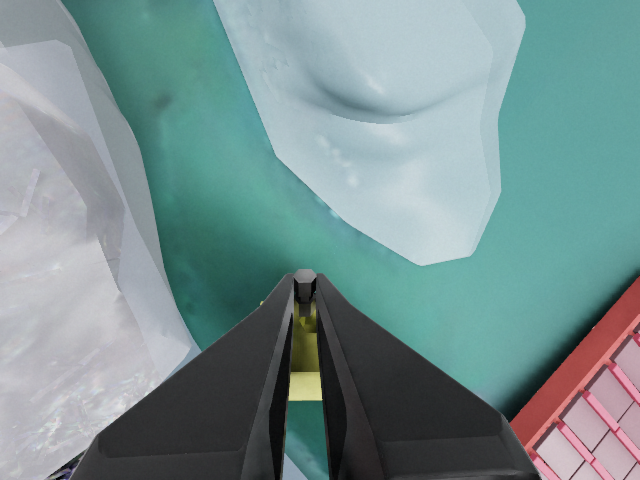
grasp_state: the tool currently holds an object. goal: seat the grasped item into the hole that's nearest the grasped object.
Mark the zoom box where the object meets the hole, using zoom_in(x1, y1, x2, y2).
zoom_in(260, 250, 370, 360)
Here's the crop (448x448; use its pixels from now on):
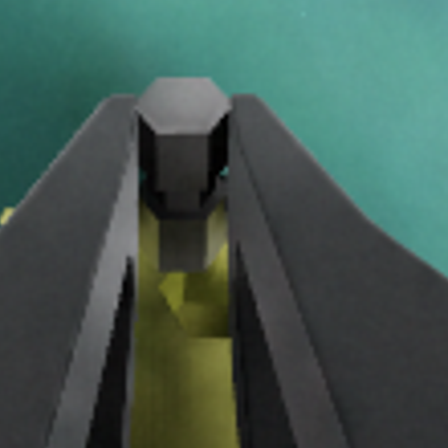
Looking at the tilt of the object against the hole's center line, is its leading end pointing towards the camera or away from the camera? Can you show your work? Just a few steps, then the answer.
If it were straight, the object would be seen about 36° from end-on
It's seen about 44° from end-on
Its back end leans 44 - 36 = 8° away from the camera, so its leading end points towards the camera
=> Towards
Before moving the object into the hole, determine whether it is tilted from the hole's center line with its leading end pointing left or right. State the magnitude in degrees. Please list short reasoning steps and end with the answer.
Leading end at (181, 244)
20 mm back along its center line: (182, 99)
If it were straight, that would be at (196, 119)
The difference has a component of 17.4 px left
At about 10.23 px/mm, that's 17.4 / 10.23 = 1.7 mm
Its back end leans asin(1.7 / 20) = 5° that way, so its leading end points right
=> Right, 5°
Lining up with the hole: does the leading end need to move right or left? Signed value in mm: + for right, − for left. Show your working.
Leading end at (181, 244), hole at (219, 289)
Gap along the axis ≈ 3.4 mm
Pushed straight in, it lands at (179, 263)
Its miss has a component of 43.2 px left
Scale that way ≈ 9.11 px/mm
Offset = 43.2 / 9.11 = 4.7 mm
=> 4.7
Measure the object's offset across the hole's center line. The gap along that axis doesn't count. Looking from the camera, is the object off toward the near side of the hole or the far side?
Far side
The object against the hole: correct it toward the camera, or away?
toward the camera
